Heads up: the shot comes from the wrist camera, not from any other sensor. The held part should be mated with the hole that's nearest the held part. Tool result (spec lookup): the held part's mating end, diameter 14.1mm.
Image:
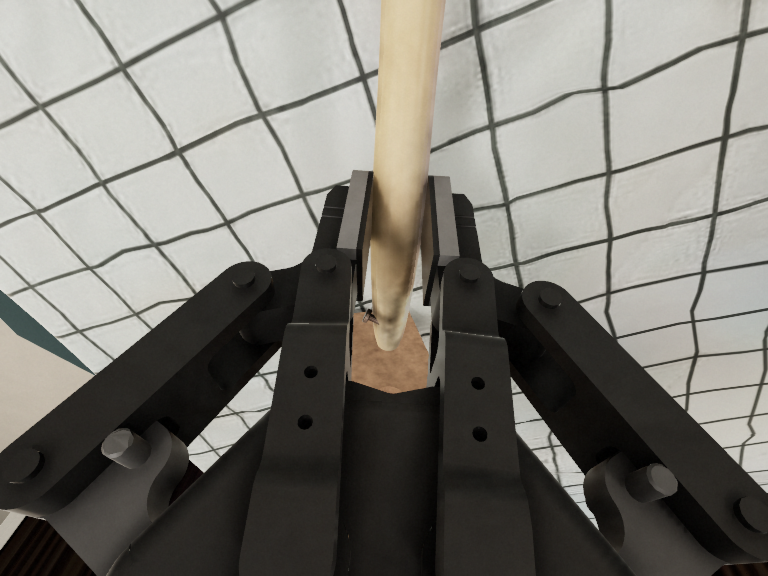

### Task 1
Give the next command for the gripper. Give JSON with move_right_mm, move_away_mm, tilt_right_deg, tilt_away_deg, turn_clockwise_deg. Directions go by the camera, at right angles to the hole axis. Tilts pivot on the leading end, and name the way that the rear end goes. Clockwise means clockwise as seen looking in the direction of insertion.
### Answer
{"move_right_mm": 3.3, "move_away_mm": -8.5, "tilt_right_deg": 1, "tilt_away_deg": 2, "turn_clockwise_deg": 0}
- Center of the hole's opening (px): [389, 400]
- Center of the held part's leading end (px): [388, 342]
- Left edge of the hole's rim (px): [371, 398]
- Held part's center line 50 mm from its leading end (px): [395, 249]
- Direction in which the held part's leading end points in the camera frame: [-0.04, 0.77, 0.64]
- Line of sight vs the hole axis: 36.5°
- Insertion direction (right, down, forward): [-0.06, 0.80, 0.60]

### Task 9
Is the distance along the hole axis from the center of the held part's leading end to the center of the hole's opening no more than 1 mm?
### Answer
No
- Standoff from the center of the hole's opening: 30.3 mm
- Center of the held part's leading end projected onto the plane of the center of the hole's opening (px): [383, 385]
